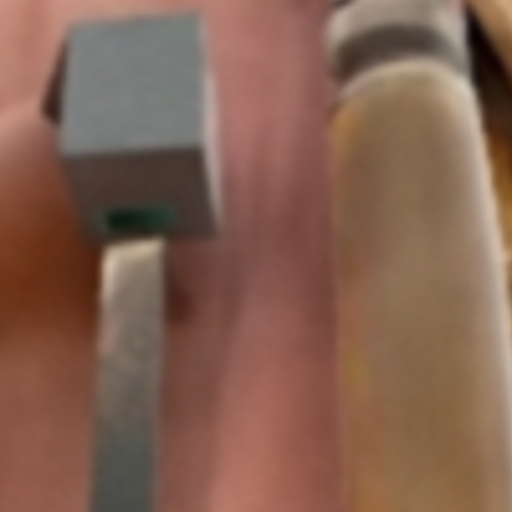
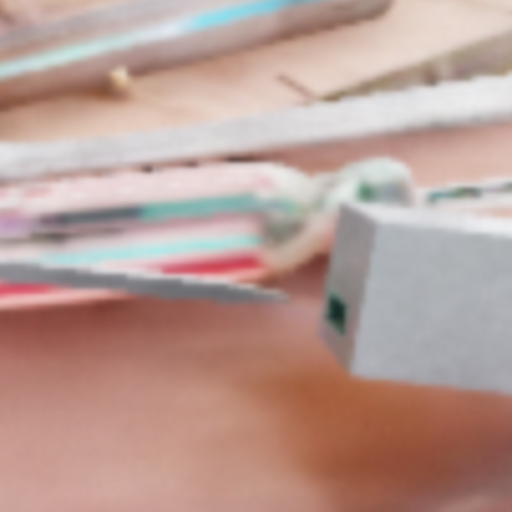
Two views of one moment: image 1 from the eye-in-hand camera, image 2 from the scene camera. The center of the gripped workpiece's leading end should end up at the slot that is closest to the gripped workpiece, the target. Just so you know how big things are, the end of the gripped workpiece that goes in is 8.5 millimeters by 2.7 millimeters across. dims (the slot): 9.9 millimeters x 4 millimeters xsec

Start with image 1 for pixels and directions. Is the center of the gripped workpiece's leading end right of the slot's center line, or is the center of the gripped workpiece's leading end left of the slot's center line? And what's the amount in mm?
left, 0.2 mm

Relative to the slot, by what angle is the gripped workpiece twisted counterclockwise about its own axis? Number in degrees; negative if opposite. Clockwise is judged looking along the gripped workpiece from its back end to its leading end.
7

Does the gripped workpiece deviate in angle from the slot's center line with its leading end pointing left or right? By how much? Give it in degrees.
0°

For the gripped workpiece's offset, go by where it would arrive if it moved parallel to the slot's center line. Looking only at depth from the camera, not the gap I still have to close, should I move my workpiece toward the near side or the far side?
Toward the far side.
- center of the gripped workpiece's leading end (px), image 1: (134, 243)
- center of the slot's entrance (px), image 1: (136, 219)
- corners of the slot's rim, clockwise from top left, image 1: (102, 212), (167, 207), (170, 226), (107, 230)
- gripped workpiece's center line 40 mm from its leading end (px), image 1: (126, 441)
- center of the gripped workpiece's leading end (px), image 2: (284, 296)
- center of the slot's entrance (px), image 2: (336, 312)
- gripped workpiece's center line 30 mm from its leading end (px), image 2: (72, 276)
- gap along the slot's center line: 7.6 mm
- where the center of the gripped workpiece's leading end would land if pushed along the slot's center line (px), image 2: (338, 302)
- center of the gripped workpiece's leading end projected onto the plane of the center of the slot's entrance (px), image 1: (135, 212)

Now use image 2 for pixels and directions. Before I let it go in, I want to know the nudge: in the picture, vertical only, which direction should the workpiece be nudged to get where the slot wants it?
Down

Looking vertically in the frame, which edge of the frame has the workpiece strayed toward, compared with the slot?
The top edge
